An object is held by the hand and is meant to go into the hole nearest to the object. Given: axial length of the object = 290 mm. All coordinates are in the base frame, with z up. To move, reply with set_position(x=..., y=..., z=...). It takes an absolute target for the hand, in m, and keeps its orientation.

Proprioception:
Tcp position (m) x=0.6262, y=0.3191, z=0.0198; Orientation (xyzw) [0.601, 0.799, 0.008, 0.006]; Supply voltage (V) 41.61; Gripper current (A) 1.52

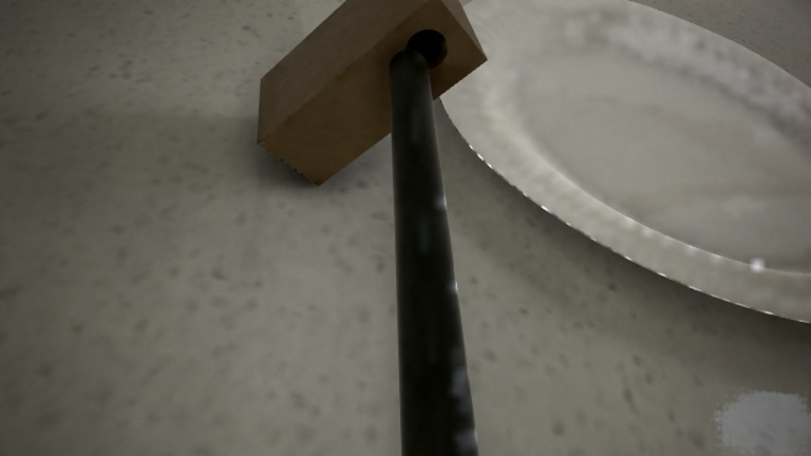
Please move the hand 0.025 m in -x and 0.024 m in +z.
set_position(x=0.6012, y=0.3191, z=0.0438)

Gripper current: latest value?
1.52 A
